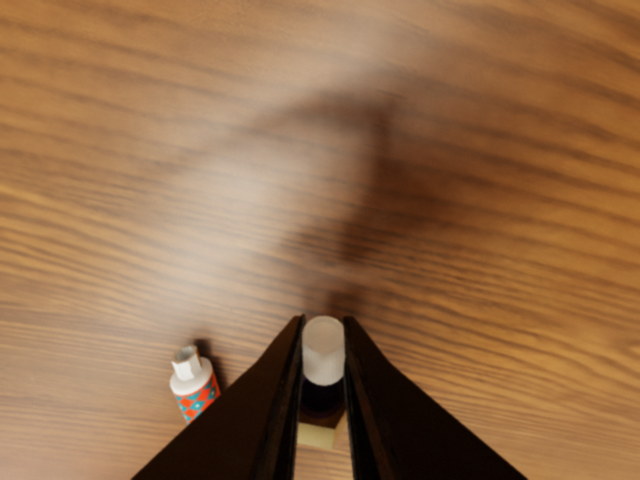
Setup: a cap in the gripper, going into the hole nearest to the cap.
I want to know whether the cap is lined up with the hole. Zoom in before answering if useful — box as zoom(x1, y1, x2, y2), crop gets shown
zoom(230, 300, 380, 450)
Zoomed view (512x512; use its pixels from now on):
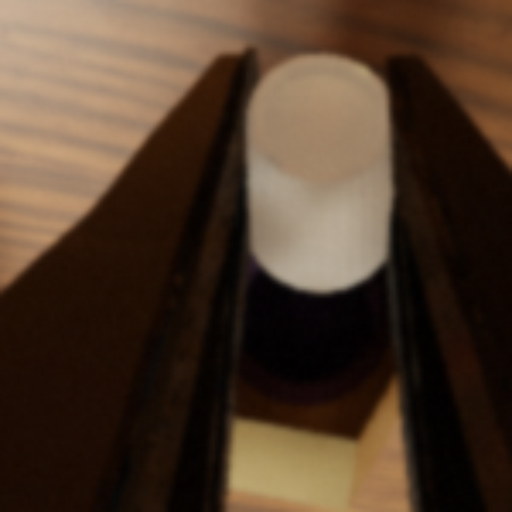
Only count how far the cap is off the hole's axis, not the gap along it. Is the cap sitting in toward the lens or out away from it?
out
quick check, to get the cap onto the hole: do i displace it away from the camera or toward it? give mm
toward the camera, 2 mm
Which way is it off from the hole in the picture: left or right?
Right
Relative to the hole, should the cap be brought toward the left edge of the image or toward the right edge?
It should be brought toward the left edge.
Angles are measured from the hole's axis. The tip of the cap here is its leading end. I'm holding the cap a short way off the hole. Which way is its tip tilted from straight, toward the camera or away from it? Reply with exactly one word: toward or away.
toward
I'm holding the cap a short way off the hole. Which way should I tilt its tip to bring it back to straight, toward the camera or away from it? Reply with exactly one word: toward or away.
away
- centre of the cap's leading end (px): (320, 211)
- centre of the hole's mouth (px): (304, 291)
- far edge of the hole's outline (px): (307, 215)
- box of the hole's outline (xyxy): [230, 216, 378, 381]
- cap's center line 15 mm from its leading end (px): (321, 127)
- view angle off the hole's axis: 21°
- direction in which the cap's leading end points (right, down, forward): [0.00, 0.86, 0.50]
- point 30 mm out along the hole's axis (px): (307, 163)
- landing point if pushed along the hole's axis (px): (317, 274)
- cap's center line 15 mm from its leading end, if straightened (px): (323, 138)
